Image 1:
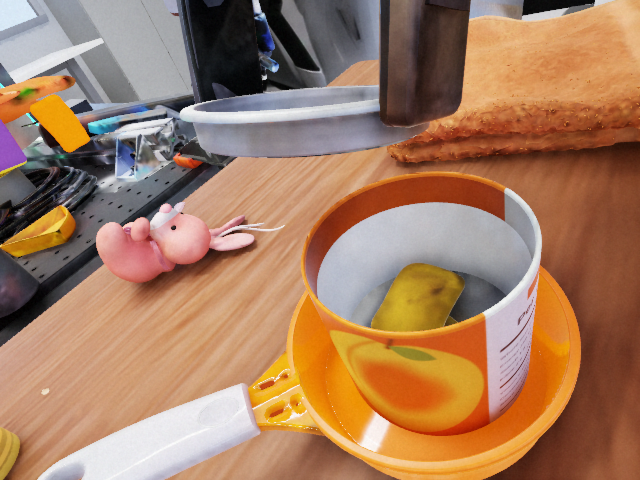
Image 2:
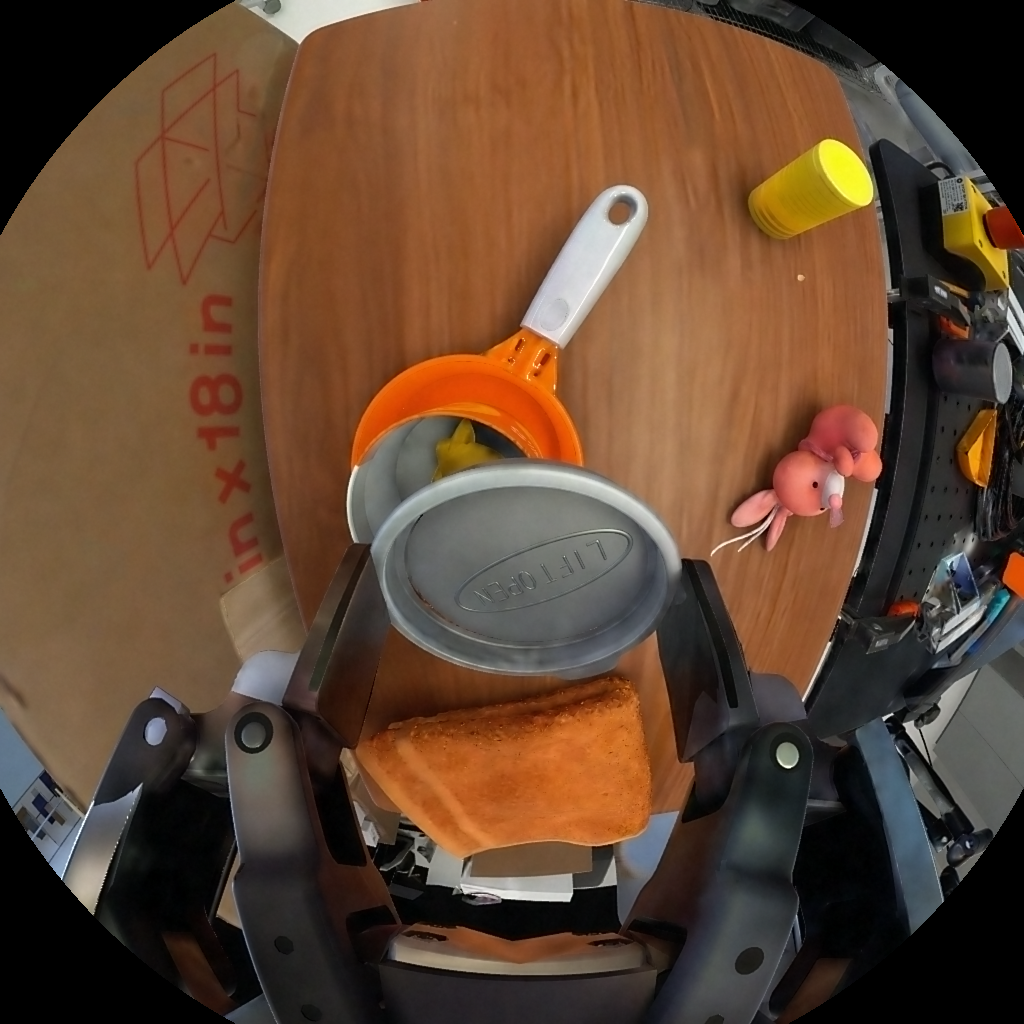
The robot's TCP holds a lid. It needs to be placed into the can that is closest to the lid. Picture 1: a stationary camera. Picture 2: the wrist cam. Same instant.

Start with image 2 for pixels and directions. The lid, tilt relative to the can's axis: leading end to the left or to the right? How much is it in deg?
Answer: 5° left
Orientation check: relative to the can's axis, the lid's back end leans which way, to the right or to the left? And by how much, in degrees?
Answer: 5° right
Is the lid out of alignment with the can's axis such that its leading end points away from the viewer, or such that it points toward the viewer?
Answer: toward
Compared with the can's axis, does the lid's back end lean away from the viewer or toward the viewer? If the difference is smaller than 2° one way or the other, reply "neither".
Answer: away
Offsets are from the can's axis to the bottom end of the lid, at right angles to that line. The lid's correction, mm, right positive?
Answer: -23.6 mm
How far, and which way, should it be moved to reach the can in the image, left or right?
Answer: 23.6 mm left
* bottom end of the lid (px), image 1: [313, 133]
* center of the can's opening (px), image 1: [408, 236]
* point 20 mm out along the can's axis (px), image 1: [396, 177]
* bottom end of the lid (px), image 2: [526, 571]
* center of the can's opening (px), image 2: [445, 519]
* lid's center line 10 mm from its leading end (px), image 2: [525, 606]
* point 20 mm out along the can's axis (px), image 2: [429, 546]
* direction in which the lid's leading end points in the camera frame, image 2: [0.05, -0.63, 0.78]
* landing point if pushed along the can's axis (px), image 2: [526, 524]
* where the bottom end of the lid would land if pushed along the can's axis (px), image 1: [342, 217]
